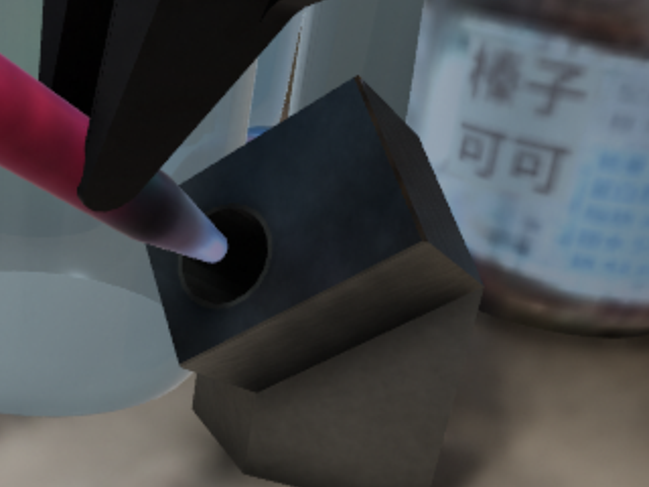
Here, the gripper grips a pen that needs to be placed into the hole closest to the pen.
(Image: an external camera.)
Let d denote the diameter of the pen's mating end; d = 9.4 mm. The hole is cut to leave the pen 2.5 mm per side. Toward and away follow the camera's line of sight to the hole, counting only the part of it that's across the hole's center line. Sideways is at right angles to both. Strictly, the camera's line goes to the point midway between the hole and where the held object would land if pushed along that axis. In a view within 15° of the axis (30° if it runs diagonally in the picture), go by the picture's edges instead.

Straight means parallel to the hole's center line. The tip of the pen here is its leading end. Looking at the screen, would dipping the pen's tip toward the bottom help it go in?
No
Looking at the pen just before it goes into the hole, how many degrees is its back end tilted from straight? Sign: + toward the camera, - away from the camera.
+2°
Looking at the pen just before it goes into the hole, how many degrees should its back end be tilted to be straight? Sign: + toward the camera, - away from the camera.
-2°
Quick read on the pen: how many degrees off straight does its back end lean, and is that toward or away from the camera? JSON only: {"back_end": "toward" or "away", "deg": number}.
{"back_end": "toward", "deg": 2}
